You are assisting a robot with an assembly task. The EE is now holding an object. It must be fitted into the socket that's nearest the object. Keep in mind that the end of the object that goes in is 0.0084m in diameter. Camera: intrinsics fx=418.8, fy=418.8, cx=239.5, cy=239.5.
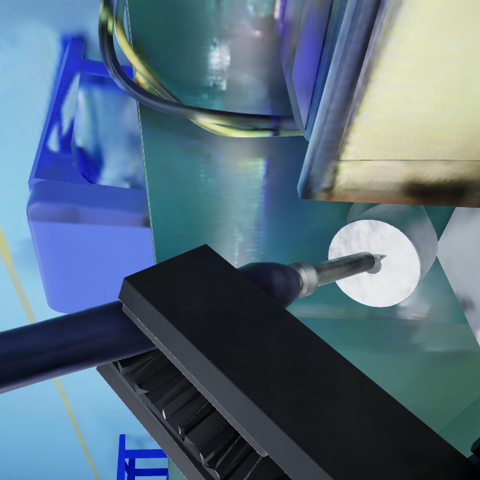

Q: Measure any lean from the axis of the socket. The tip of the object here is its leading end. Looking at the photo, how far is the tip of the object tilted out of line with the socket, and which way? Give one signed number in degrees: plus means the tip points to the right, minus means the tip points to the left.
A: 12°
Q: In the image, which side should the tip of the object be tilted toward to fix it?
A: Left
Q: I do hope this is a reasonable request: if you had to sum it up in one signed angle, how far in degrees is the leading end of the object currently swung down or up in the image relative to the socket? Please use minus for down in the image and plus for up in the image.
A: -7°
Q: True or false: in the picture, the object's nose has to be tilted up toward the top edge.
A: True
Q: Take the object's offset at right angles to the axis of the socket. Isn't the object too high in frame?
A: Yes
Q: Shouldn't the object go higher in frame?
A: No
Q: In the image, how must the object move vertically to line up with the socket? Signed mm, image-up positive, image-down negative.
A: -8.9 mm
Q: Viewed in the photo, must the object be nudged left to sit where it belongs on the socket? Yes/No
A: Yes
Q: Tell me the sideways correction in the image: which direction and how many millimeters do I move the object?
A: Left, 8.2 mm
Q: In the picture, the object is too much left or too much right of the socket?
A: Too much right
